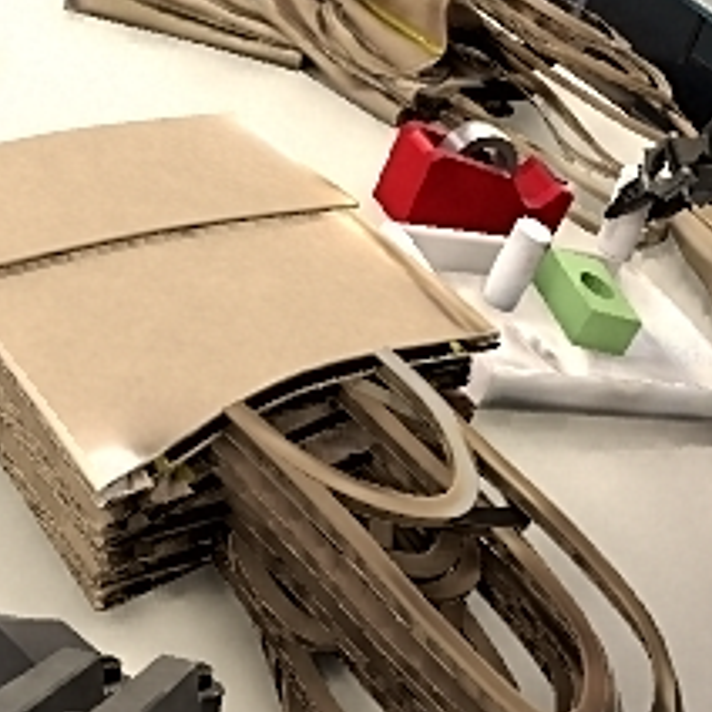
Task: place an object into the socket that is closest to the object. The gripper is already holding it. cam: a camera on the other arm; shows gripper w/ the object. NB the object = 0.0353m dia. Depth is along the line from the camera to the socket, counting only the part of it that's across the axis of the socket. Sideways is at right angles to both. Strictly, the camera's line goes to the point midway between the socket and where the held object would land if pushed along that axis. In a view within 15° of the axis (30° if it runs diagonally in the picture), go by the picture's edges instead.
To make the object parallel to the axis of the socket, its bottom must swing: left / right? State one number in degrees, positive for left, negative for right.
7.9
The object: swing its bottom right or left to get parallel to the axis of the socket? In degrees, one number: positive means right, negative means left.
-7.9
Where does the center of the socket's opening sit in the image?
(597, 285)
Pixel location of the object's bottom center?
(612, 253)
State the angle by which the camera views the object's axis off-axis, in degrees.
74.7
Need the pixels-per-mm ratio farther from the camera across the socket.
0.4
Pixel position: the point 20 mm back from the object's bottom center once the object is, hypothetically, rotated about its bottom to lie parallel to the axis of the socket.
(622, 234)
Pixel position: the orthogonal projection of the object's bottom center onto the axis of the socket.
(614, 254)
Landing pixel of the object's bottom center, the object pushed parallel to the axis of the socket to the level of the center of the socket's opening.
(595, 284)
